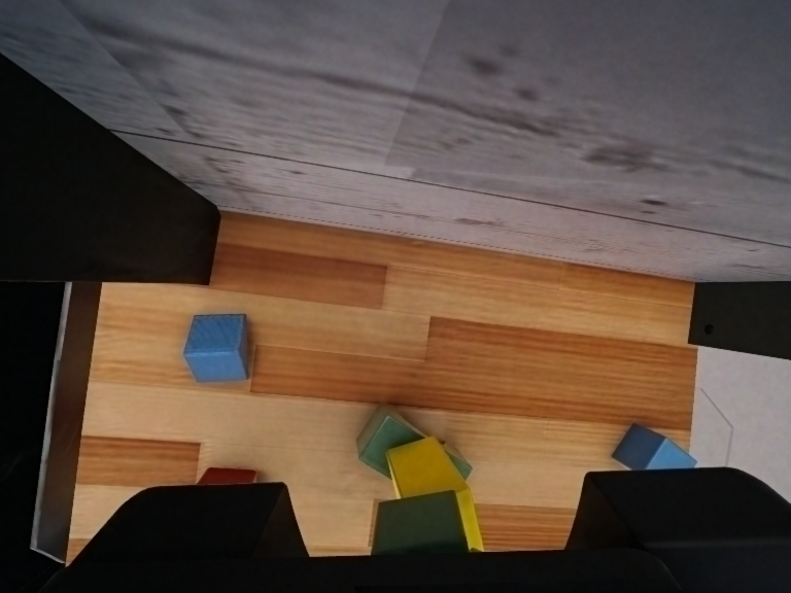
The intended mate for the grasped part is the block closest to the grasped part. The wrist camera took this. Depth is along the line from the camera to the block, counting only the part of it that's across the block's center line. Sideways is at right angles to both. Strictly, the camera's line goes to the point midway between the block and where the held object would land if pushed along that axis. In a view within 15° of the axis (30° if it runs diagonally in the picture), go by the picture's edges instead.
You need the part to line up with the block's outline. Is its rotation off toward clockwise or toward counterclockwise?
It's off toward clockwise.
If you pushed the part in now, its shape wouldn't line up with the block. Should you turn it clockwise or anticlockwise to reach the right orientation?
Turn it anticlockwise.
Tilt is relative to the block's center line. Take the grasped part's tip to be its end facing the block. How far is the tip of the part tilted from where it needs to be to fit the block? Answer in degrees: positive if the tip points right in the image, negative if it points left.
+10°
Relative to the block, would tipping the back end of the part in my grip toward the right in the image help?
Yes
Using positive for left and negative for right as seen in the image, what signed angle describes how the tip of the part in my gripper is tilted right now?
-10°
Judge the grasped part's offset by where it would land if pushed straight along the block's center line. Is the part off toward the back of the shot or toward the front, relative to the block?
Toward the front
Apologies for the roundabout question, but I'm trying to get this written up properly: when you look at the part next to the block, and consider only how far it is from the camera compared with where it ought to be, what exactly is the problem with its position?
It's too close to the camera
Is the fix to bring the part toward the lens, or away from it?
Away from the lens, 14 mm.
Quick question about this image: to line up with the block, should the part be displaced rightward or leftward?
It should be displaced rightward.
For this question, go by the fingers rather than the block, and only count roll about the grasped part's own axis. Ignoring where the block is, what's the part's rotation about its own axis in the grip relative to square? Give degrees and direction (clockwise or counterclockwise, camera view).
8° counterclockwise
